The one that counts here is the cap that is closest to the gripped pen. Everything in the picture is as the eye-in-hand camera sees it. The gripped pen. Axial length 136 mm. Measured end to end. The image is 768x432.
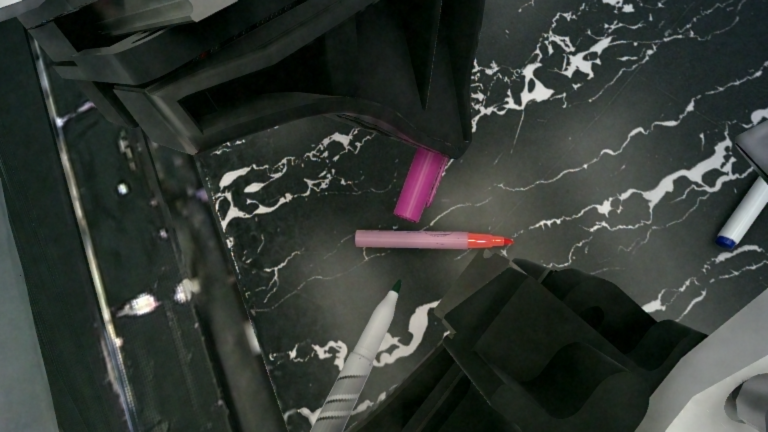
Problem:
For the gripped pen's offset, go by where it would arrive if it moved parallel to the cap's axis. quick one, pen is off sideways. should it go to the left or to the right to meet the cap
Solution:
to the left
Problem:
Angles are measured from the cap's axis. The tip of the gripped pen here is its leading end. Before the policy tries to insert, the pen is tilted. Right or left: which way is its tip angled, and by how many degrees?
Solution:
Right, 5 degrees
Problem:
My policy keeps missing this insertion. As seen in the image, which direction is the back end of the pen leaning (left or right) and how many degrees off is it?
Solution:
Left, 5 degrees
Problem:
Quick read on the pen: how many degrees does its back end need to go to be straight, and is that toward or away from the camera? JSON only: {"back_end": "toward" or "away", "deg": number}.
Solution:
{"back_end": "away", "deg": 27}
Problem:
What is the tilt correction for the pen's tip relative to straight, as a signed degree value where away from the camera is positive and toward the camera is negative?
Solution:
-27°
